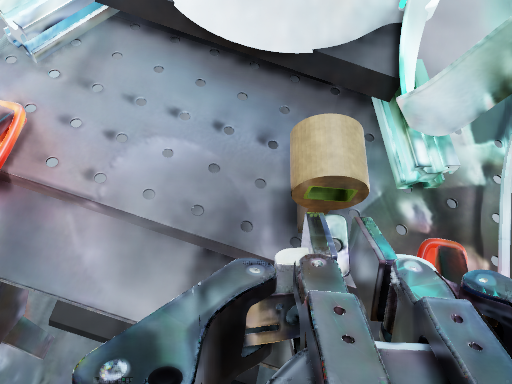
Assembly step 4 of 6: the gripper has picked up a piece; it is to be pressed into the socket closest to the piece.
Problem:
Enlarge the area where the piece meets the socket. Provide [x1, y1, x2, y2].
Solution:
[280, 170, 380, 270]
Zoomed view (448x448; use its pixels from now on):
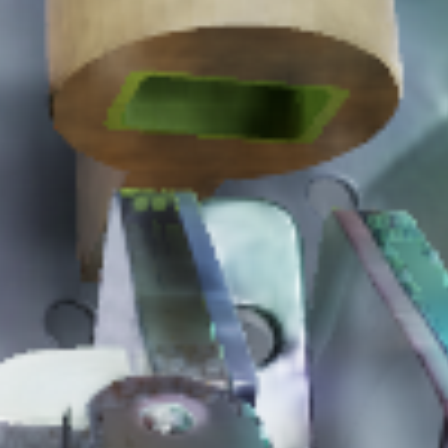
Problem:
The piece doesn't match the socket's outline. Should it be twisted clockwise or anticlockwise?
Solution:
clockwise
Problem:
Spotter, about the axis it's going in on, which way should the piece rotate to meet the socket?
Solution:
Clockwise
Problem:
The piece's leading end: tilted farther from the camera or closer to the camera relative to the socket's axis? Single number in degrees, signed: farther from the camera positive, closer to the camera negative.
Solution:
-6
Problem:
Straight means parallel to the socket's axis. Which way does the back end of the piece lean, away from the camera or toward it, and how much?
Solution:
Away from the camera, 6 degrees.
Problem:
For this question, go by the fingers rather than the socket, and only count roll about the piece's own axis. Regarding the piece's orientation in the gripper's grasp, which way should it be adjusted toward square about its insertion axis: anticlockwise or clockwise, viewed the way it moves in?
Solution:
Clockwise
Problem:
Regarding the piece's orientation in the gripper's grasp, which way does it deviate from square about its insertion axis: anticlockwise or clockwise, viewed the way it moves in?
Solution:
Anticlockwise
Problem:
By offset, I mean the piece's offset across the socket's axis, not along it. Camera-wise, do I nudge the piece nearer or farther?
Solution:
nearer
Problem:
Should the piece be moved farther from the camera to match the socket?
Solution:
No
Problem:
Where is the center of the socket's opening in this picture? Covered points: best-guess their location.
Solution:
[223, 109]
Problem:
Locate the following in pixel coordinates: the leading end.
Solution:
[229, 204]
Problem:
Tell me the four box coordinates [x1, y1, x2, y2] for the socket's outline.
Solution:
[115, 74, 336, 141]
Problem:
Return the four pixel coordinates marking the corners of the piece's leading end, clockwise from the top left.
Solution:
[173, 197], [289, 194], [284, 211], [171, 214]
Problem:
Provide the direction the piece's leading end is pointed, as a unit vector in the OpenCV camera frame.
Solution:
[0.00, -0.93, 0.37]
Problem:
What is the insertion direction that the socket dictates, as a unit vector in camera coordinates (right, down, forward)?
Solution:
[0.02, -0.89, 0.46]
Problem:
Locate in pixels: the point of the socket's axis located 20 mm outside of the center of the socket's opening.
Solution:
[236, 314]
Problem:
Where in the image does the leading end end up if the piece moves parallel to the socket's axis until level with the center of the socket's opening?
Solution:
[224, 120]
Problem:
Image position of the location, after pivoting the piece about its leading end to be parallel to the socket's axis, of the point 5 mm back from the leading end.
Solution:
[232, 255]
